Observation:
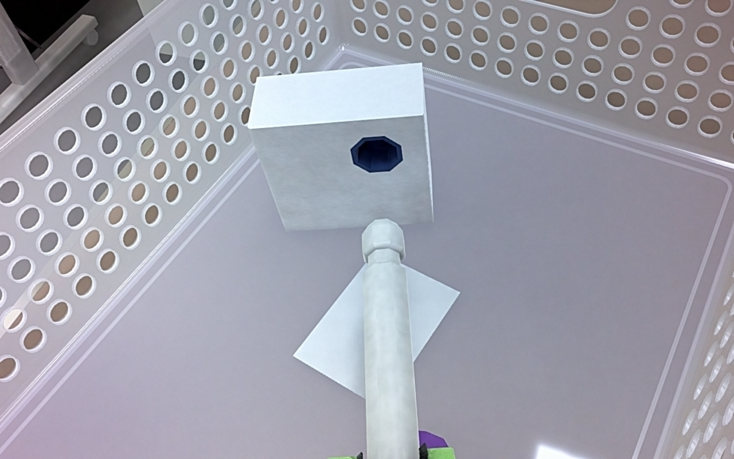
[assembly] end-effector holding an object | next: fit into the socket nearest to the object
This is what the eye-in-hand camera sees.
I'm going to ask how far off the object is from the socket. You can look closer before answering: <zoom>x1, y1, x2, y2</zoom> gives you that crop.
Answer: <zoom>220, 60, 510, 350</zoom>
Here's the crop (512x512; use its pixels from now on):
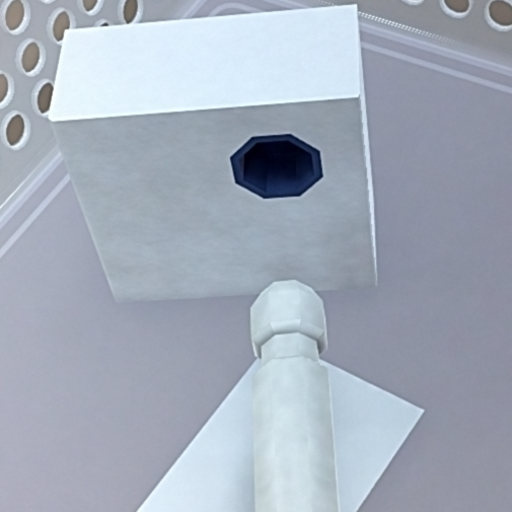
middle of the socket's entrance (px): (276, 167)
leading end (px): (287, 295)
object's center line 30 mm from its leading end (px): (294, 446)
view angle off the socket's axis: 46.0 deg
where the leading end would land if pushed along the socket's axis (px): (289, 148)
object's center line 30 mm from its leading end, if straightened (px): (284, 449)

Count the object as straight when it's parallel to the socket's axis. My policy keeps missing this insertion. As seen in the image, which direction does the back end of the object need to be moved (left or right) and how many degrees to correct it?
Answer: Left, 2.9 degrees

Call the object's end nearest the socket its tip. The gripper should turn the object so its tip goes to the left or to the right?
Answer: So the tip goes to the right.

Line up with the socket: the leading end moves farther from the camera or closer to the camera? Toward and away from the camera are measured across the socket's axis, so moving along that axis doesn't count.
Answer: farther

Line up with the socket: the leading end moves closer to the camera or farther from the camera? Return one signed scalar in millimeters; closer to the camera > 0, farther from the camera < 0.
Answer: -5

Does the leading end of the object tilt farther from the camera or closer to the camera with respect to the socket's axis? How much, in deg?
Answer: farther, 1.9 deg

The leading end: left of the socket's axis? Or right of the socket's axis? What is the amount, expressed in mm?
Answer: right, 2 mm

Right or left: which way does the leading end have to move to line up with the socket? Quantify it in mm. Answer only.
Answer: left, 2 mm
